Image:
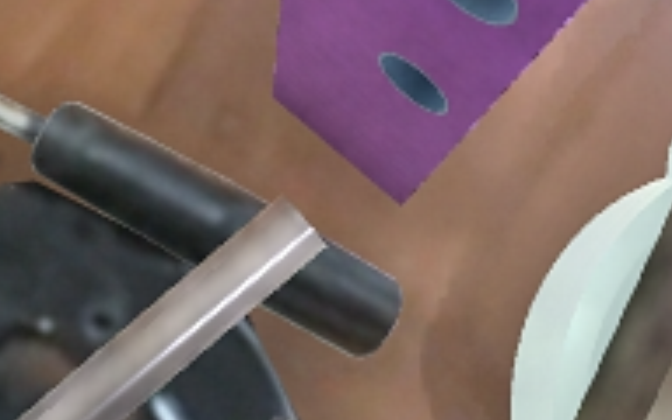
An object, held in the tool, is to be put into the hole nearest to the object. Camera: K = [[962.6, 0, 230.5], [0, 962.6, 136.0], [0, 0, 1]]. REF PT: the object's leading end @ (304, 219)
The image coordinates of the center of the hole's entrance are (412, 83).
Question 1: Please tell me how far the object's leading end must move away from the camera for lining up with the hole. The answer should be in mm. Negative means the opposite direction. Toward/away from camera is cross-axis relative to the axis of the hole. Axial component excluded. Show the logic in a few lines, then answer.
Leading end at (304, 219), hole at (412, 83)
Gap along the axis ≈ 24.8 mm
Pushed straight in, it lands at (412, 98)
Its miss has a component of 11.5 px away from the camera
Scale that way ≈ 2.23 px/mm
Offset = 11.5 / 2.23 = 5.2 mm
Answer: -5.2
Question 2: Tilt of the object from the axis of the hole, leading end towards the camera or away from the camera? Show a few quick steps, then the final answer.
If it were straight, the object would be seen about 81° from end-on
It's seen about 89° from end-on
Its rear end leans 89 - 81 = 8° away from the camera, so its leading end points towards the camera
Answer: towards
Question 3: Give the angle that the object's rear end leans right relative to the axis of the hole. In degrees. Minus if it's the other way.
-8
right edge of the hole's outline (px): (444, 110)
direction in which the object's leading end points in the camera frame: [0.76, -0.65, 0.01]
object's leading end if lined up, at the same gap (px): (301, 209)
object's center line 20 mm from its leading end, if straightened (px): (213, 323)
